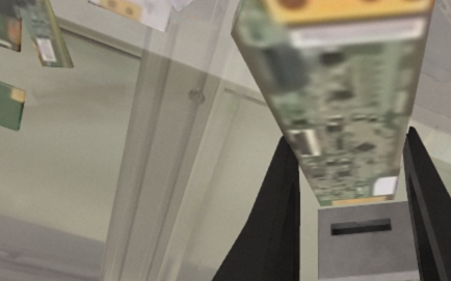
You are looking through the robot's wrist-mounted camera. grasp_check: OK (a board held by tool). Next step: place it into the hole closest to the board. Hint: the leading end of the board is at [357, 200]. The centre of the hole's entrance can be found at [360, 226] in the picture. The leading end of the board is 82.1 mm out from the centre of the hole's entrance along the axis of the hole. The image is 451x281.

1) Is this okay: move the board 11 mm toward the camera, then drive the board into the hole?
No. That move goes the wrong way. Swing the board's back end 7.8° away from the camera, pivoting on its leading end. Shift the board 11 mm away from the camera. Then slide it straight in.
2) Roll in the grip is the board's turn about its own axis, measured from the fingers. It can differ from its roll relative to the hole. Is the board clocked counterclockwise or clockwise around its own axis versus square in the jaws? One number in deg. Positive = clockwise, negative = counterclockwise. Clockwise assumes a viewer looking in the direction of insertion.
-1.1
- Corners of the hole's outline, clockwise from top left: [330, 223], [390, 218], [392, 230], [330, 235]
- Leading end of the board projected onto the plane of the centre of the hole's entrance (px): [363, 241]
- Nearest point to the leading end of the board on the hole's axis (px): [354, 182]
